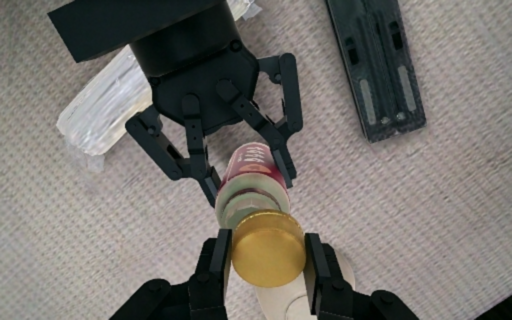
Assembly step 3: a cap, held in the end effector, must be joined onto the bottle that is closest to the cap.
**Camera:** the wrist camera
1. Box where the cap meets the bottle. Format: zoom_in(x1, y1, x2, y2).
zoom_in(180, 140, 350, 310)
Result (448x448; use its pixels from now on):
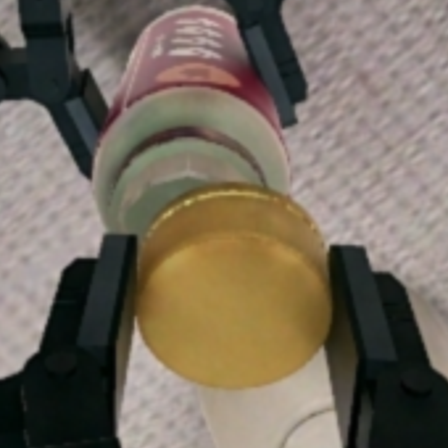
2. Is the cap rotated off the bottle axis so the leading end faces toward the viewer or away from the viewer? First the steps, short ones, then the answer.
If it were straight, the cap would be seen about 26° from end-on
It's seen about 38° from end-on
Its tail end leans 38 - 26 = 12° away from the viewer, so its leading end points toward the viewer
So: toward
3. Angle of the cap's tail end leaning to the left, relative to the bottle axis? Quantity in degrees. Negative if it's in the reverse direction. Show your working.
Leading end at [232, 260]
10 mm back along its center line: [233, 291]
If it were straight, that would be at [234, 282]
The difference has a component of 1.0 px to the left
At about 4.92 px/mm, that's 1.0 / 4.92 = 0.2 mm
Its tail end leans asin(0.2 / 10) = 1° that way, so its leading end points to the right
So: 1
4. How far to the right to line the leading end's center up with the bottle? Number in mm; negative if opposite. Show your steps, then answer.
Leading end at [232, 260], bottle at [188, 243]
Gap along the axis ≈ 8.5 mm
Pushed straight on, it lands at [231, 243]
Its miss has a component of 43.3 px to the right
Scale that way ≈ 4.48 px/mm
Offset = 43.3 / 4.48 = 9.7 mm
So: -9.7
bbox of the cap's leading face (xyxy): [140, 181, 326, 332]
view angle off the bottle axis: 25°
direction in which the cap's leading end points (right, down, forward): [0.03, -0.42, 0.91]
